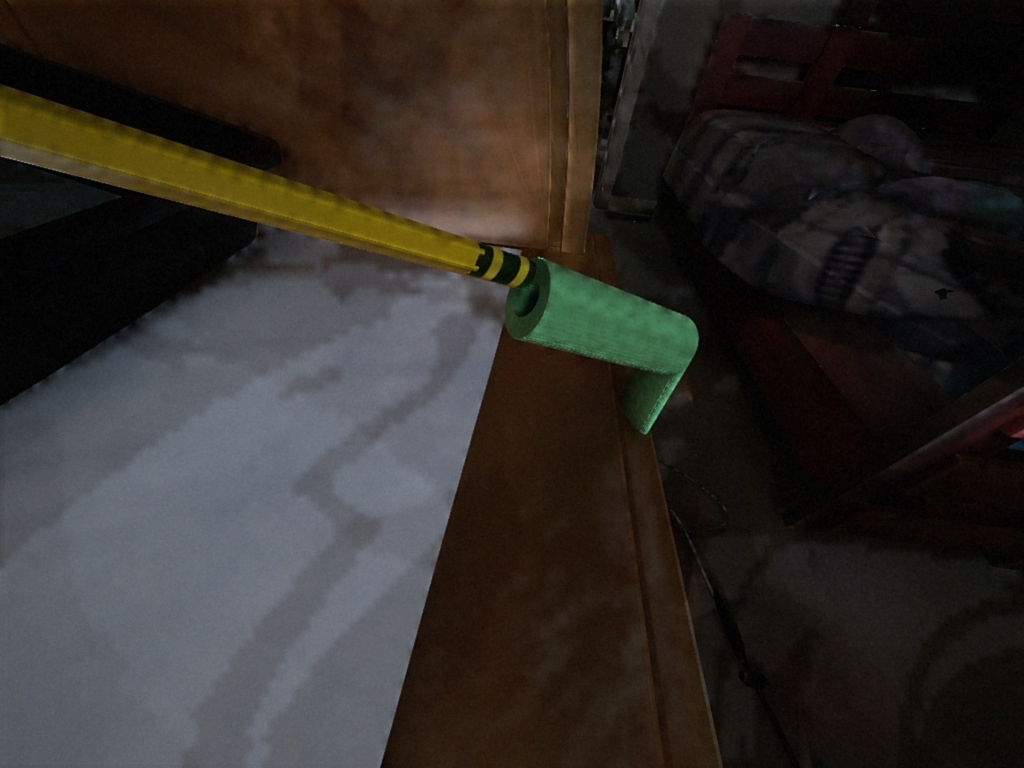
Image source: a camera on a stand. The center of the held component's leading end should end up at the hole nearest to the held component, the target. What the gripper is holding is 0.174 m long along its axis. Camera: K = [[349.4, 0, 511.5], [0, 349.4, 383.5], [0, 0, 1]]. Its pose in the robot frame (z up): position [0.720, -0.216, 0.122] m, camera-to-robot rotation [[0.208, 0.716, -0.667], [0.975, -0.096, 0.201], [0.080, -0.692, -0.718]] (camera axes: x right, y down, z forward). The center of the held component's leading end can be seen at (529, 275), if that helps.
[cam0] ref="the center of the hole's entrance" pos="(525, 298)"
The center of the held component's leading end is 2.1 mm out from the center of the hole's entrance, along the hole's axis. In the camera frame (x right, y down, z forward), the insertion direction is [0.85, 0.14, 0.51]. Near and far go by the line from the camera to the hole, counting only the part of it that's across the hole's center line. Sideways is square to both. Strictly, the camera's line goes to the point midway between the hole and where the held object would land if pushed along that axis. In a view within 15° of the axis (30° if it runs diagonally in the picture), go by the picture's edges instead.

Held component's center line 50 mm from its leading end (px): (236, 189)
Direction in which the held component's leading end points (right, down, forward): [0.80, 0.04, 0.60]
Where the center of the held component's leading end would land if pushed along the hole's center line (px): (536, 277)
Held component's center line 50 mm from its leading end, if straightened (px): (243, 171)
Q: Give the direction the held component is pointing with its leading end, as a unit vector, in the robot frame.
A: [-0.20, 0.90, -0.39]
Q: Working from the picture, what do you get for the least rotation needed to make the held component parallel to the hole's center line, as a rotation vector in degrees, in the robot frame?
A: [0, -3, -7]
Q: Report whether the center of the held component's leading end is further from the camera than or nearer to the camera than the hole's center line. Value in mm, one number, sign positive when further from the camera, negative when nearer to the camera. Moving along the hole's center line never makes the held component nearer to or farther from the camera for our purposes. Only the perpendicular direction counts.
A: -2
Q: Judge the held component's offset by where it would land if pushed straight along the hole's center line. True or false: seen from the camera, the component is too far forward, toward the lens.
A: True
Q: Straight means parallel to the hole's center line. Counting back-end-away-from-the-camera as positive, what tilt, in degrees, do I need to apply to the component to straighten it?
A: 7 degrees
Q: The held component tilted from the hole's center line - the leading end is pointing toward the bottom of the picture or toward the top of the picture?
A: Up
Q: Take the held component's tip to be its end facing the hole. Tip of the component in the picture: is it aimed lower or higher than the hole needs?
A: higher
